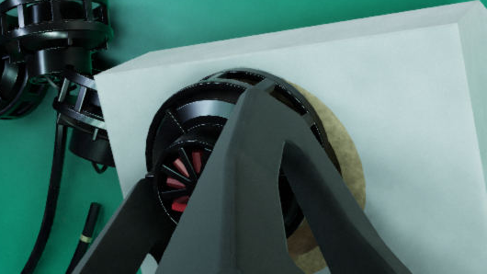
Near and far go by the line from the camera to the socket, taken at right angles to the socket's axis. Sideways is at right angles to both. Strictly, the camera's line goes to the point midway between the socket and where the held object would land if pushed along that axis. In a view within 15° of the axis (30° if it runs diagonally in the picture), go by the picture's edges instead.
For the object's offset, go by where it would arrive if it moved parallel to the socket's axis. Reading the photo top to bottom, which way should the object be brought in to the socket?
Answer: Toward the bottom

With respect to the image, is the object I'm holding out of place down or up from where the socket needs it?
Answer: up
